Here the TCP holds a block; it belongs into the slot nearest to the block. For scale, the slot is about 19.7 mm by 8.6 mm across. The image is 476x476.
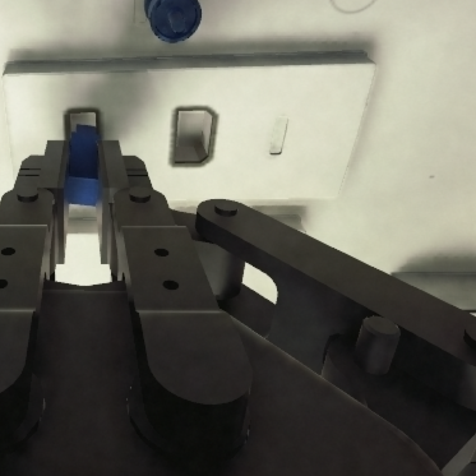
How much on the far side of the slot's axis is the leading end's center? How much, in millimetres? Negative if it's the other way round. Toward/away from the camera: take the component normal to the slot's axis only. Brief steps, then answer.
Leading end at (83, 148), slot at (83, 139)
Gap along the axis ≈ 3.2 mm
Pushed straight in, it lands at (83, 143)
Its miss has a component of 3.9 px to the far side
Scale that way ≈ 2.59 px/mm
Offset = 3.9 / 2.59 = 1.5 mm
Answer: 1.5
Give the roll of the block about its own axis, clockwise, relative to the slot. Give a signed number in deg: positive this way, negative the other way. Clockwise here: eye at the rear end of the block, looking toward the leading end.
6
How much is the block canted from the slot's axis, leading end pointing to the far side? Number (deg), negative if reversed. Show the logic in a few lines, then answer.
If it were straight, the block would be seen about 29° from end-on
It's seen about 29° from end-on
Its rear end leans 29 - 29 = 0°
Answer: 0
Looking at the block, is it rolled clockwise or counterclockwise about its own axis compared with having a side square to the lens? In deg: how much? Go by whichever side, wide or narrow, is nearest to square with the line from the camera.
Clockwise, 5 degrees
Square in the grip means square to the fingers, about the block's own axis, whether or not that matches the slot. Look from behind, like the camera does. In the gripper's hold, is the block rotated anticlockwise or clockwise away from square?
It's rotated clockwise by 5 degrees.
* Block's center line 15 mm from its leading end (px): (83, 171)
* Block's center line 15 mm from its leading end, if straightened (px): (83, 172)
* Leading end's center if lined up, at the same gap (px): (83, 144)
